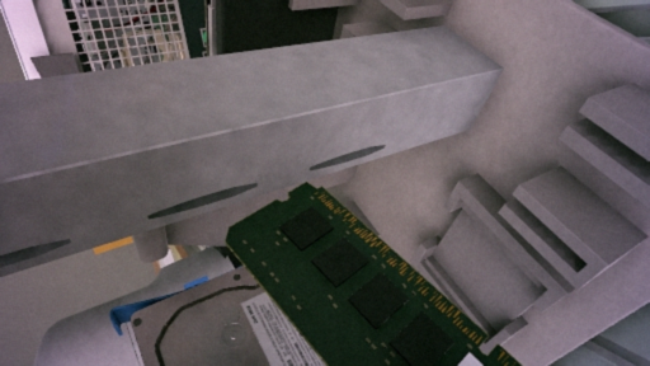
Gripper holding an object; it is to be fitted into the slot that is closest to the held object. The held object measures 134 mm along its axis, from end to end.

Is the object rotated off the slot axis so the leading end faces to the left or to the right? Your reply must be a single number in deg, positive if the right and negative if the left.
-10

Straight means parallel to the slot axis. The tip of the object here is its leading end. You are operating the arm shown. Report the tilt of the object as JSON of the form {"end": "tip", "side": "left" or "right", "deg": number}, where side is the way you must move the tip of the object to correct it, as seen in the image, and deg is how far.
{"end": "tip", "side": "right", "deg": 10}
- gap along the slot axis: 14.0 mm
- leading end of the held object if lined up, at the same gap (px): [225, 236]

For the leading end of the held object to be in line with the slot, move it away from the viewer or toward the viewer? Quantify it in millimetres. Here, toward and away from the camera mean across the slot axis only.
away, 2.9 mm

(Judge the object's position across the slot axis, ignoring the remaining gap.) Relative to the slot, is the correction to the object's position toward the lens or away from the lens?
Away from the lens

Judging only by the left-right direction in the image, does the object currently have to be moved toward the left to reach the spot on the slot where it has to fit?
Yes

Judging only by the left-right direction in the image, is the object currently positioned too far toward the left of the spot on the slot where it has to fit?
No
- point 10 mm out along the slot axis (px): [219, 225]
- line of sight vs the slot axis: 52°
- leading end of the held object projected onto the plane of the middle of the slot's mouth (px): [246, 171]
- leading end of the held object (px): [267, 205]
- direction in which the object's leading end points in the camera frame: [-0.66, -0.58, 0.48]
